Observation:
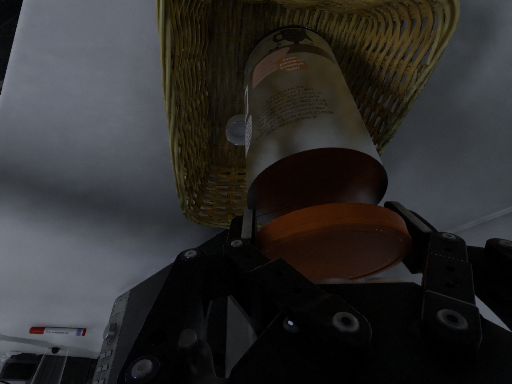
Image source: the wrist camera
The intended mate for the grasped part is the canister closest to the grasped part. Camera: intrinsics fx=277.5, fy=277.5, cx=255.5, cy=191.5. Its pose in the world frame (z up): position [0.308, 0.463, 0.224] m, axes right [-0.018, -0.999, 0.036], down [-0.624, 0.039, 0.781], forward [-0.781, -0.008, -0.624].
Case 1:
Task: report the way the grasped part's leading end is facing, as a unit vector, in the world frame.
[0.05, -0.01, -1.00]
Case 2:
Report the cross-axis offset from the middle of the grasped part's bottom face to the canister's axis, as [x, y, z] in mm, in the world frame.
[12.0, 3.8, 0.0]
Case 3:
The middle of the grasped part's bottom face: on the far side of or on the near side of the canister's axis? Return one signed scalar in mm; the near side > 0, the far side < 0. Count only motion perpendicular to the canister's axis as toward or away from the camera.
-12.6
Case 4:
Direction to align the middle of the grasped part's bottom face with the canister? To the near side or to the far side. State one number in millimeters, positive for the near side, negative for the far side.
12.6
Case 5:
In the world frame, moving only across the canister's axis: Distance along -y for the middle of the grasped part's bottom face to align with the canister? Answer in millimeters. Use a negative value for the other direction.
-3.8
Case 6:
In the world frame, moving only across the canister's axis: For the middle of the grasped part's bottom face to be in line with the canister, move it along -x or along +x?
+x
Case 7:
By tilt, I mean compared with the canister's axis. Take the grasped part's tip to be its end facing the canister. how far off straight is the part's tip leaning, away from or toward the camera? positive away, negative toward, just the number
-3°
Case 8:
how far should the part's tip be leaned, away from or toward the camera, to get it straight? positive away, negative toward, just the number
+3°
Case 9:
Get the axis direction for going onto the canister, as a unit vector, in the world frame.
[0.00, 0.00, -1.00]
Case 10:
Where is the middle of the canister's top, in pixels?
[315, 199]
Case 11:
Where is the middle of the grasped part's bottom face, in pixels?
[325, 243]
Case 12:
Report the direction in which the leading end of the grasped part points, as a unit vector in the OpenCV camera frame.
[-0.03, -0.81, 0.59]
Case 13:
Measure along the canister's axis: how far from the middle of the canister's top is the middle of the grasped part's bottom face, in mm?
19.6 mm
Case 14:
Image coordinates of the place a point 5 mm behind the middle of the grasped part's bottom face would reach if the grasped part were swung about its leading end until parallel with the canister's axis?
[327, 252]
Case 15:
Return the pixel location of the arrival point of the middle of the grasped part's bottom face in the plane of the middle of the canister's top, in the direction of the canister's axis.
[319, 211]
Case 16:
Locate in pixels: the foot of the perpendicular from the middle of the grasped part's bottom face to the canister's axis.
[322, 231]
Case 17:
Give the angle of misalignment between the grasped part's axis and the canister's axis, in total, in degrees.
3
